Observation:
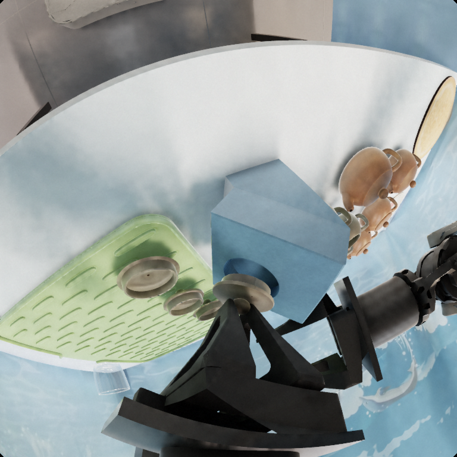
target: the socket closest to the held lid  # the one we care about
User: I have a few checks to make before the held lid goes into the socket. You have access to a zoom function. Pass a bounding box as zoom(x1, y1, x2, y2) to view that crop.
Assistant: zoom(190, 210, 300, 320)
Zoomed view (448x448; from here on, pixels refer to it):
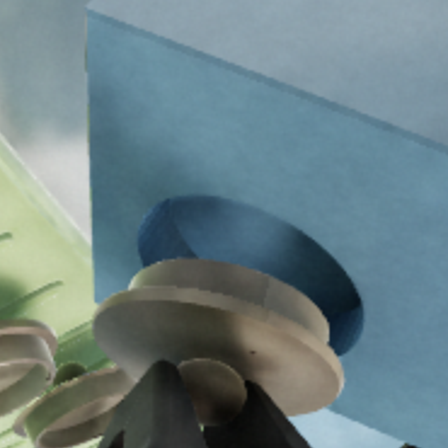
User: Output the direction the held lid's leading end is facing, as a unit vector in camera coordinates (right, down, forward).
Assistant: [0.29, -0.72, 0.63]
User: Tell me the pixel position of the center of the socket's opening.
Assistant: [246, 286]
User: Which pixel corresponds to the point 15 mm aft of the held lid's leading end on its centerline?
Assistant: [206, 388]
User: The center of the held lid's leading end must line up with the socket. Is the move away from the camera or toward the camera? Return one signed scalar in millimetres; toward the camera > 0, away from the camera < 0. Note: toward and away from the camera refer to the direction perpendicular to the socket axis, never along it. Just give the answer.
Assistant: -0.4
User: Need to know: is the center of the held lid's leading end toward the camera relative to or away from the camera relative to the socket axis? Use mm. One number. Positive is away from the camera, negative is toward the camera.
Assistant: -0.4
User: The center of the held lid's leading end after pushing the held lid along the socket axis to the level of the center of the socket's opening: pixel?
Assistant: [245, 284]
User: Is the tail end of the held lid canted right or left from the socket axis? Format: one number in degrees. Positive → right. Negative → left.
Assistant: +12
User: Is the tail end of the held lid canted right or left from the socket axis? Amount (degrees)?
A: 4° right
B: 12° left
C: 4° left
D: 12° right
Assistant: D
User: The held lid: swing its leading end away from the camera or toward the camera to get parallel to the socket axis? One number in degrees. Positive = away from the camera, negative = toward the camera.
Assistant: +4
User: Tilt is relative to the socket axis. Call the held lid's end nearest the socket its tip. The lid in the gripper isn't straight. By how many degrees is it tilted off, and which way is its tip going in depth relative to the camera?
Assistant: 4°, tip toward the camera
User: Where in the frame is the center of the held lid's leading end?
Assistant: [229, 312]
